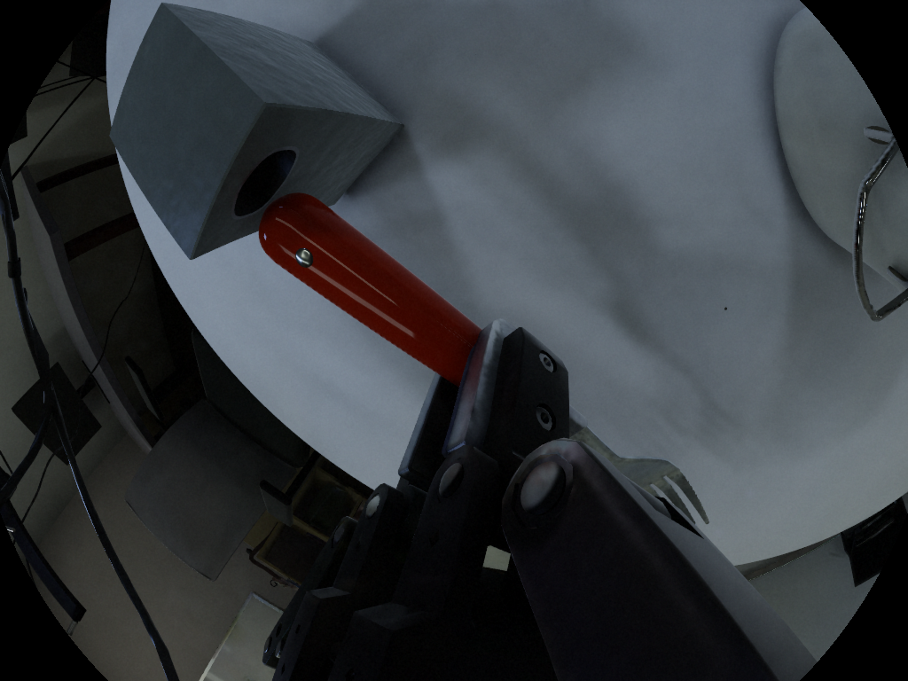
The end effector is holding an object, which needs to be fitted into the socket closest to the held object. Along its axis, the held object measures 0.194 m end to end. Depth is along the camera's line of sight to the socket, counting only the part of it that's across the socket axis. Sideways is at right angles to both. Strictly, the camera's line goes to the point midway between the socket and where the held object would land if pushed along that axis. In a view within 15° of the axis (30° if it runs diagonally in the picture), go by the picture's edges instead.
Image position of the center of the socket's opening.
[264, 183]
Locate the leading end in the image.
[268, 211]
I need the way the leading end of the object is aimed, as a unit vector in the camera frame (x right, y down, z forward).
[-0.78, -0.57, -0.26]
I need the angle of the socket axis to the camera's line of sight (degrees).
63°
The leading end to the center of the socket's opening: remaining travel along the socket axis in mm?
3 mm
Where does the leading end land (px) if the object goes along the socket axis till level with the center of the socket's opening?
[261, 203]
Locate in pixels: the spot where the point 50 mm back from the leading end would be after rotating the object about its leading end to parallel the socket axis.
[405, 358]
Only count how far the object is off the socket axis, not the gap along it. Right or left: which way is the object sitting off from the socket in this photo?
left
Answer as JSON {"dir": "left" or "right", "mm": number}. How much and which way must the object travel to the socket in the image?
{"dir": "right", "mm": 4}
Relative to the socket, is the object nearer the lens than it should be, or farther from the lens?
Farther
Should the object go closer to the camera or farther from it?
Closer
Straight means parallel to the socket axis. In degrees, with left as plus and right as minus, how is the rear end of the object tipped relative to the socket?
-11°
